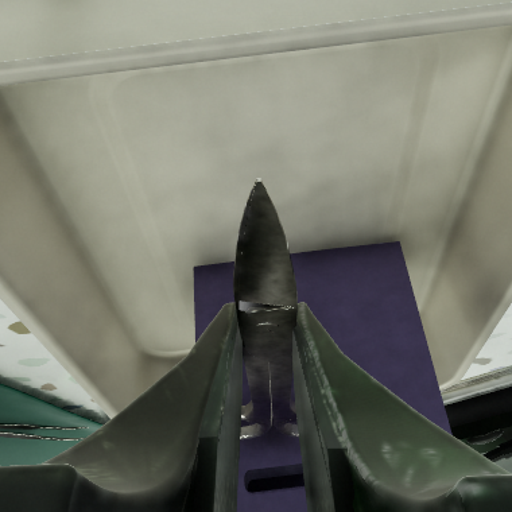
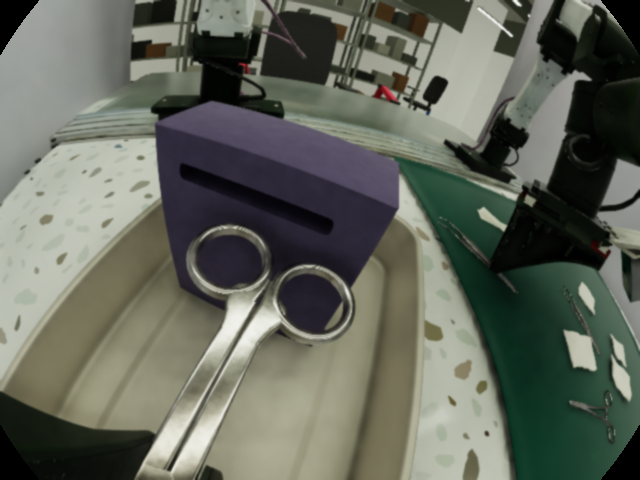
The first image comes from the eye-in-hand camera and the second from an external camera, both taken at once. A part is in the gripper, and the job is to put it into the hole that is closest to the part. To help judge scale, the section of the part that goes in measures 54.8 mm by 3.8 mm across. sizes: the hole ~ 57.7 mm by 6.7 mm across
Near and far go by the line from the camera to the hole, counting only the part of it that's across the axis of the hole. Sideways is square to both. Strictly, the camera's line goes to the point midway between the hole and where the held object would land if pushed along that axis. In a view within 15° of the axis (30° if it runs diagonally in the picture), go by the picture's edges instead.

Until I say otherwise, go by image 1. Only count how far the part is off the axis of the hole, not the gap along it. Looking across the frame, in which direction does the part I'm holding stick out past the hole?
To the left.

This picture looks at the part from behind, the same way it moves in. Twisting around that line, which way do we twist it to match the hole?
Counterclockwise.

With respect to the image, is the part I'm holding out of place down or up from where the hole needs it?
up

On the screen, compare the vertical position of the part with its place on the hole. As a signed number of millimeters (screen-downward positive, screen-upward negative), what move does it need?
+10.8 mm

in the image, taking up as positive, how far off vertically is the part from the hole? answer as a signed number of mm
+10.8 mm
